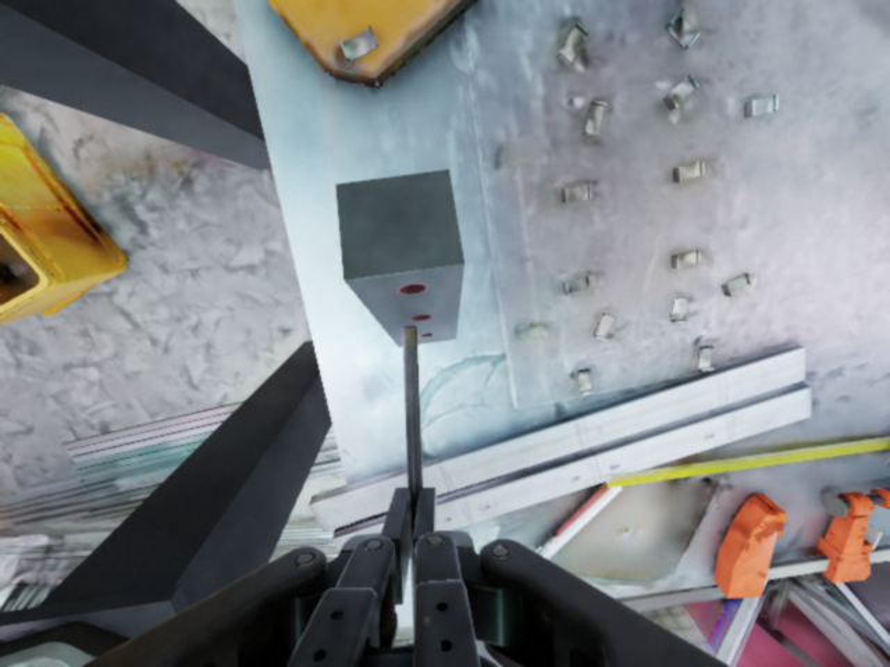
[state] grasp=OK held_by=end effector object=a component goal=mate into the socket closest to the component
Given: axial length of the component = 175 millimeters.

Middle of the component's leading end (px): (409, 325)
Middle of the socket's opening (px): (421, 317)
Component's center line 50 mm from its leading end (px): (414, 447)
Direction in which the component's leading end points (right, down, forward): [-0.03, -1.00, -0.03]
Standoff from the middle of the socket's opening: 2.9 mm
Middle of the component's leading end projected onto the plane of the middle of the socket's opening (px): (408, 318)

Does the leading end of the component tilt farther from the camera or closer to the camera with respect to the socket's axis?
Closer

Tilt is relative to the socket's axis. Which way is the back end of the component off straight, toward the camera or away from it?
Away from the camera, by 14°.

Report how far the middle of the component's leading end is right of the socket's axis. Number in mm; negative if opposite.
-5.2

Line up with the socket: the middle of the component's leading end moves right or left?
Right
